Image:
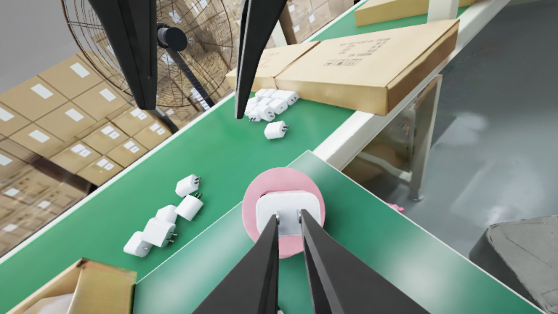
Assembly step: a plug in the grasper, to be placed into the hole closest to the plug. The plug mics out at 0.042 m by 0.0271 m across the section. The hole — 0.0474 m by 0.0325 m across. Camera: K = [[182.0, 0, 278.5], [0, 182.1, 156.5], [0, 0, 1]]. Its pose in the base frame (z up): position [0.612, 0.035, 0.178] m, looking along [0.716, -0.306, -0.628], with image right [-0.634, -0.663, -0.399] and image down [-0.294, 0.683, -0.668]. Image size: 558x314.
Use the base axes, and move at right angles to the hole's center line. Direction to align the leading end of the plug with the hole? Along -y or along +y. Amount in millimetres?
+y, 0.2 mm
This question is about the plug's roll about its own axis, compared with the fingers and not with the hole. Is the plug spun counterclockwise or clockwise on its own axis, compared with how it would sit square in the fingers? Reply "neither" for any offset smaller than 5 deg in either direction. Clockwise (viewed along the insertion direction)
neither
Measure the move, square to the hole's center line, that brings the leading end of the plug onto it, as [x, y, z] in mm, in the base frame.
[-0.1, 0.2, -0.1]
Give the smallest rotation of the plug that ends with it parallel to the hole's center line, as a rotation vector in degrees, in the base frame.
[13, -1, 12]
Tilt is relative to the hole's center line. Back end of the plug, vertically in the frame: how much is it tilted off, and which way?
13°, down
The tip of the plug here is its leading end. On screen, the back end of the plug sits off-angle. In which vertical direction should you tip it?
Up
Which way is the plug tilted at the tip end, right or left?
Right
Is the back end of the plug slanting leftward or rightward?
It slants leftward.
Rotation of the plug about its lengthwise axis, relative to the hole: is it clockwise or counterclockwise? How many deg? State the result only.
0 deg
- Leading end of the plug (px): [287, 206]
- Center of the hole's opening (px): [285, 207]
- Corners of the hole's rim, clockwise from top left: [258, 191], [307, 188], [312, 224], [260, 229]
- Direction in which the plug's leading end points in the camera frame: [0.03, 0.14, 0.99]
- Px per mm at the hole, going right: 1.1
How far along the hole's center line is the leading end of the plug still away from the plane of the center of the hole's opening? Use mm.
Unclear from nearly end-on: about 0 to 19 mm. A look from the side would help.
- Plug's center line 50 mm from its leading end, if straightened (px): [305, 198]
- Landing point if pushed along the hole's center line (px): [285, 207]
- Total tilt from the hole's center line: 18 deg
